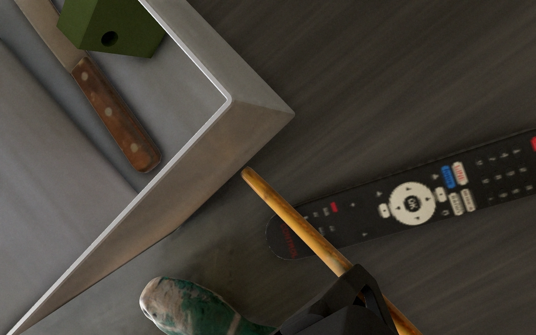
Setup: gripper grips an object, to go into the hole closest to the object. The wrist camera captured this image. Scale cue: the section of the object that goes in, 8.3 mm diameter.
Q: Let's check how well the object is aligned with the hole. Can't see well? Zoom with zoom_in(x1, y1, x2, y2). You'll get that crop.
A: zoom_in(10, 0, 280, 270)
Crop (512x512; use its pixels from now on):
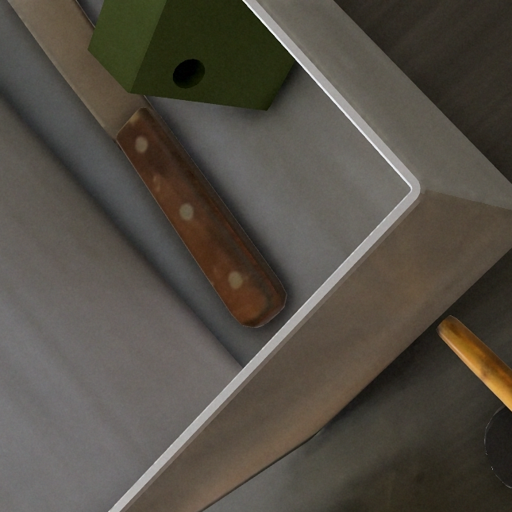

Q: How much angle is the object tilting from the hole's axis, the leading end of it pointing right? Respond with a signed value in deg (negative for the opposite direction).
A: -2

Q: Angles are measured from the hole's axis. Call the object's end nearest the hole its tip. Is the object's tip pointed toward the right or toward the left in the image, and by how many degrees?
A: Toward the left, 2°

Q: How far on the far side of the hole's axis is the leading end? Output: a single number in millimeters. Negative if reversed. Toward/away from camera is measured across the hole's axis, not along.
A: 1.9

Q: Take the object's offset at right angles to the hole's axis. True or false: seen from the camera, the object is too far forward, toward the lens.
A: False

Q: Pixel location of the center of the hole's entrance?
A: x=189, y=74

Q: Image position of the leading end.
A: x=443, y=322

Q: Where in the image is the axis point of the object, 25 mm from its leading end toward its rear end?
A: x=500, y=379

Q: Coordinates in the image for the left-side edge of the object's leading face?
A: x=434, y=330

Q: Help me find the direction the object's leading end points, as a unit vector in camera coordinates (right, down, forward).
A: [-0.71, -0.70, 0.07]

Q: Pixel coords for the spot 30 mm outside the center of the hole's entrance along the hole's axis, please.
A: x=249, y=137

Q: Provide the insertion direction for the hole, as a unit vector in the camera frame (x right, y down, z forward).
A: [-0.69, -0.72, 0.08]

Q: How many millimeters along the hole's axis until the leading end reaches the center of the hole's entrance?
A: 115.7 mm

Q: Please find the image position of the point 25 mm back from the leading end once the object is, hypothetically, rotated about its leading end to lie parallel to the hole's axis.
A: x=499, y=380

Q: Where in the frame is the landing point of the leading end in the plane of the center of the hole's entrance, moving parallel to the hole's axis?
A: x=201, y=69
